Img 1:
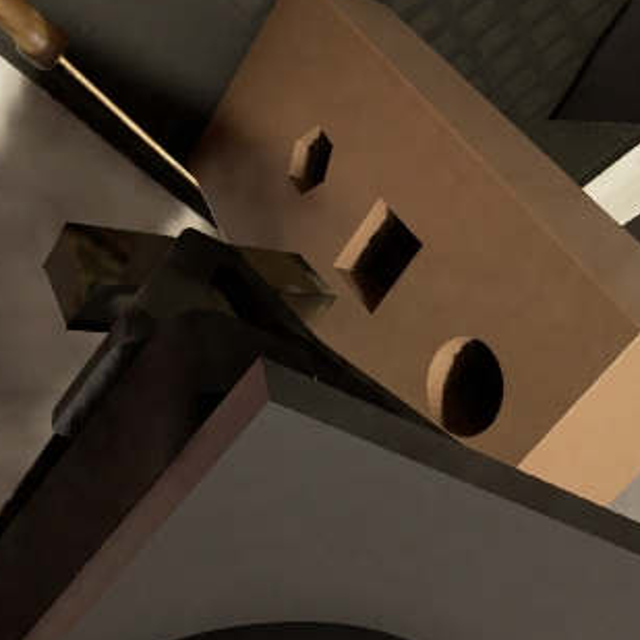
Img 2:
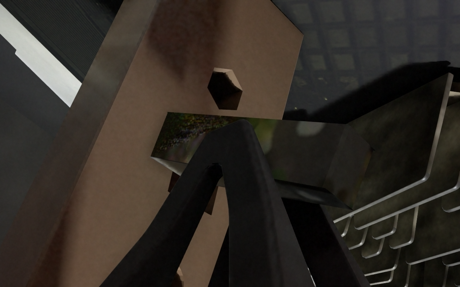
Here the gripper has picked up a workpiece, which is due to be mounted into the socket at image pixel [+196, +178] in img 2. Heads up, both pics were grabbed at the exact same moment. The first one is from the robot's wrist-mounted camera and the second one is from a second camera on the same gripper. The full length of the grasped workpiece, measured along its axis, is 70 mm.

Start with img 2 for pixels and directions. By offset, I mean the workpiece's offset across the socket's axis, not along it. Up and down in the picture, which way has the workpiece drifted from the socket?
Up

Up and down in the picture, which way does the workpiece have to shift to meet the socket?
Down

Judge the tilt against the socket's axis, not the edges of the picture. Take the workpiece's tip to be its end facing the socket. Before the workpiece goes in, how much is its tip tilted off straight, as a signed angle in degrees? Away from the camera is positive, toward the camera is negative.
+2°

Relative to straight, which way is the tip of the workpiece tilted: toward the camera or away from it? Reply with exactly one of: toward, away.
away

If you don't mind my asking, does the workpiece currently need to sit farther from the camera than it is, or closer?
farther

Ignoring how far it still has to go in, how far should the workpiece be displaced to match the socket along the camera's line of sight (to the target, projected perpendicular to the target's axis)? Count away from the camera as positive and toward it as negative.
+15 mm

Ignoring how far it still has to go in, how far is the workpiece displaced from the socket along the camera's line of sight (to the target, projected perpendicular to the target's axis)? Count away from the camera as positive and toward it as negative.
-15 mm

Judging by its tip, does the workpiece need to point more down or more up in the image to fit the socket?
down

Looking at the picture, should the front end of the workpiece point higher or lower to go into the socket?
lower
